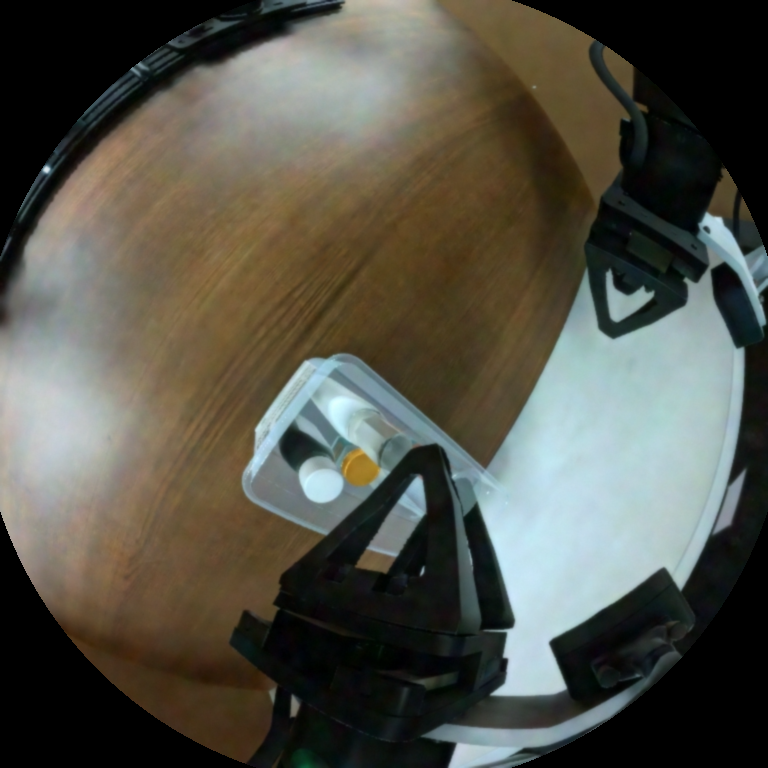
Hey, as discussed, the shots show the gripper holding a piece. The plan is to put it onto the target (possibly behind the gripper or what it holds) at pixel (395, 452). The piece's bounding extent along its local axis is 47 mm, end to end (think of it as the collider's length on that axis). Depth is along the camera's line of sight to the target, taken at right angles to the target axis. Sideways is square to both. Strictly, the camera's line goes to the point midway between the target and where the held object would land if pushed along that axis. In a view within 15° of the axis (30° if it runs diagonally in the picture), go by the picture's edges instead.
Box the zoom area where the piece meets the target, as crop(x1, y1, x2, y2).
crop(360, 390, 460, 490)
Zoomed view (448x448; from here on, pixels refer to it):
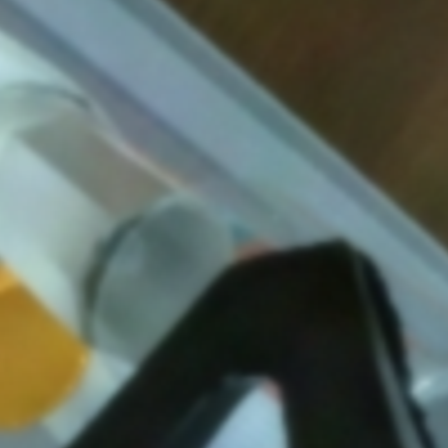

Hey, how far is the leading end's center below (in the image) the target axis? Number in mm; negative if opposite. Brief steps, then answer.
Leading end at [206, 293], target at [157, 281]
Gap along the axis ≈ 12.0 mm
Pushed straight on, it lands at [160, 256]
Its miss has a component of 21.3 px up in the image
Scale that way ≈ 7.44 px/mm
Offset = 21.3 / 7.44 = 2.9 mm
Final answer: -2.9

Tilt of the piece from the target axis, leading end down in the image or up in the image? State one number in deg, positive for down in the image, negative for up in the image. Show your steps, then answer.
Leading end at [206, 293]
10 mm back along its center line: [248, 328]
If it were straight, that would be at [249, 327]
The difference has a component of 1.3 px down in the image
At about 8.35 px/mm, that's 1.3 / 8.35 = 0.2 mm
Its rear end leans asin(0.2 / 10) = 1° that way, so its leading end points up in the image
Final answer: -1

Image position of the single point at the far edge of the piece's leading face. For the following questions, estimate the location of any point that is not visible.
[273, 349]

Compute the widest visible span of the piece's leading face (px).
250

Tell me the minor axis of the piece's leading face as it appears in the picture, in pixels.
186

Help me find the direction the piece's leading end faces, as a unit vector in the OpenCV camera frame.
[-0.44, -0.22, 0.87]

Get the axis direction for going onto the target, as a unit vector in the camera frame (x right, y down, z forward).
[-0.45, -0.21, 0.87]

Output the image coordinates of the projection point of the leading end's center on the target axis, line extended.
[203, 320]
